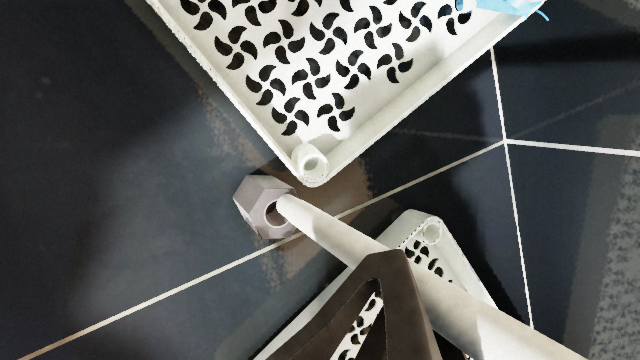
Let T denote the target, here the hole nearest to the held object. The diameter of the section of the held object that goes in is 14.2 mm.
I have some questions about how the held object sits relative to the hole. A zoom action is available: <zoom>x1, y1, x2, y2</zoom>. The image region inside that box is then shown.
<zoom>240, 150, 340, 250</zoom>
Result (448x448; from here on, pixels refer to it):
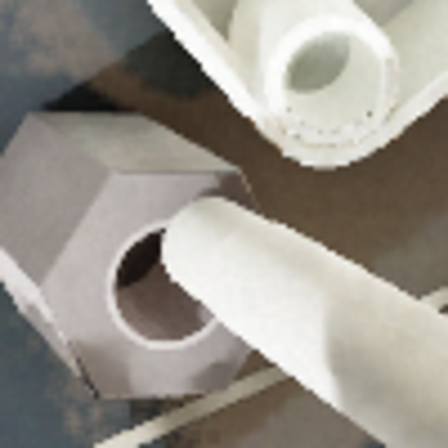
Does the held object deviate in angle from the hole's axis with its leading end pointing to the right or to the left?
left
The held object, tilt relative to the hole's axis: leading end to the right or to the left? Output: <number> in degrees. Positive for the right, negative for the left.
-4
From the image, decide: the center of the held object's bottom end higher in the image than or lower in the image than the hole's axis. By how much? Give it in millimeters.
higher, 5.4 mm
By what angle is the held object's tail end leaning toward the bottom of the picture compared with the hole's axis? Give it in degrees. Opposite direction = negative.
2
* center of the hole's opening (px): (171, 284)
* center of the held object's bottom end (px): (205, 243)
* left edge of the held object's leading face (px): (159, 248)
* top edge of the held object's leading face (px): (205, 195)
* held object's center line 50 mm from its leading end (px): (382, 358)
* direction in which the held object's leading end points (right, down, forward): [-0.45, -0.19, 0.87]
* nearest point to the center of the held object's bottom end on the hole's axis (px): (172, 286)
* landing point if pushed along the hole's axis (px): (203, 241)
